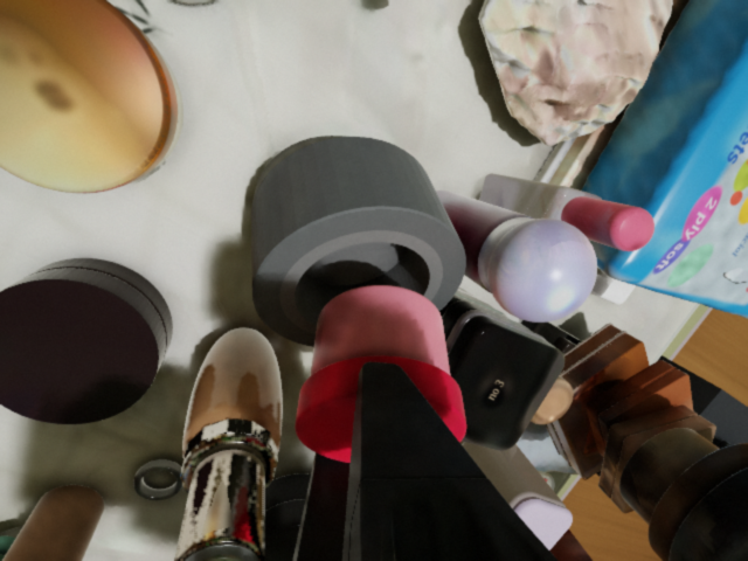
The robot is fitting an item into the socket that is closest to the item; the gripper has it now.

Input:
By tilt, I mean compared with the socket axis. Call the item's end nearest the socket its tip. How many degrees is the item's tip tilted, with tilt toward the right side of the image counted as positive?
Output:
11°
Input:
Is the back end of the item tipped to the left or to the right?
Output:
left
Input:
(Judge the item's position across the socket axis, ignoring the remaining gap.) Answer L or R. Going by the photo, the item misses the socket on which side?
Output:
R
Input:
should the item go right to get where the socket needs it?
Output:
no
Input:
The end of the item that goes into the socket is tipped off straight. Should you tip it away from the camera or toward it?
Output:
toward
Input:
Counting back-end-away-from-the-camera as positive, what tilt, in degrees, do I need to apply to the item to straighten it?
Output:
6 degrees
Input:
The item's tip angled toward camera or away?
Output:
away
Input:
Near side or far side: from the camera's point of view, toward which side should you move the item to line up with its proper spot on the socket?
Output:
Near side
